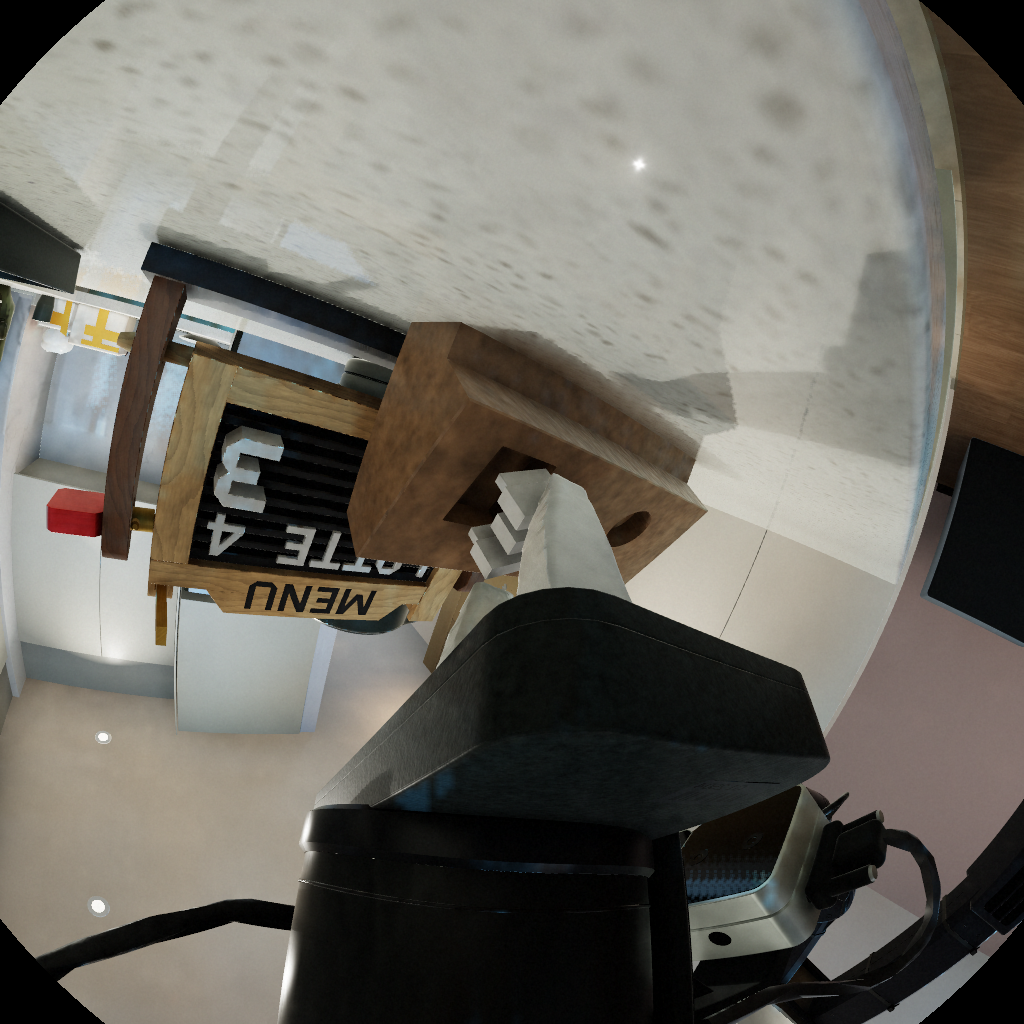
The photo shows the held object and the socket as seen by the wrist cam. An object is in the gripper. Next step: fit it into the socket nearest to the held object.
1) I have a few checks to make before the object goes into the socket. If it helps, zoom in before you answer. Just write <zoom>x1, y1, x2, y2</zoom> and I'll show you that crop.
<zoom>420, 370, 660, 610</zoom>
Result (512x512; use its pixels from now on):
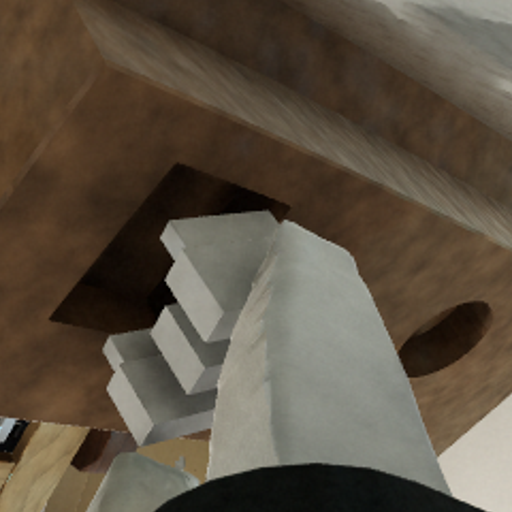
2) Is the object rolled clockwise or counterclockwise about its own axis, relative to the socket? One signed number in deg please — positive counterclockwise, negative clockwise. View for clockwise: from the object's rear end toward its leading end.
17.0
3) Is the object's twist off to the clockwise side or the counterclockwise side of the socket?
counterclockwise
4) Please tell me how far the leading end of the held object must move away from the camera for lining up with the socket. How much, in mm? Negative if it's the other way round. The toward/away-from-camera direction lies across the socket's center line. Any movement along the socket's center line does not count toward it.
0
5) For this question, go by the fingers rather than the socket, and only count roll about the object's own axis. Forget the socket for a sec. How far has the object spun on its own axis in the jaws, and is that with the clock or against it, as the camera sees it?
9.0 degrees against the clock
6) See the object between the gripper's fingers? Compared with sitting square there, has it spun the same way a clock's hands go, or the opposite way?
It has spun the opposite way to a clock's hands, by 9.0°.
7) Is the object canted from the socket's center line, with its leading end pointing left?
yes
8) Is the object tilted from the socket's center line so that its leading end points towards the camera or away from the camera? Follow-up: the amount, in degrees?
towards, 7.0 degrees
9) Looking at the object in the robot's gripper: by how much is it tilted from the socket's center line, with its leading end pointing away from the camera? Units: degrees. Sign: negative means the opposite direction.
-7.0
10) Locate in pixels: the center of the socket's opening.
(170, 262)
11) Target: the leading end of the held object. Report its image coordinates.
(183, 280)
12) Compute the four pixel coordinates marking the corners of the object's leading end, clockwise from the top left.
(168, 219), (269, 208), (195, 331), (100, 349)
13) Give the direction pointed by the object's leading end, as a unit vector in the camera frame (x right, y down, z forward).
[-0.48, -0.74, 0.46]
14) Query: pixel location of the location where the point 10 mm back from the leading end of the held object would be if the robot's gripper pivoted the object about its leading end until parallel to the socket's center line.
(209, 332)
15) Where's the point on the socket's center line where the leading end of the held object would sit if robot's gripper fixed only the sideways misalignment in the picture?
(179, 280)
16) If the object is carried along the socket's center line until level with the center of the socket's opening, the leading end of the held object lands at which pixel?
(174, 263)
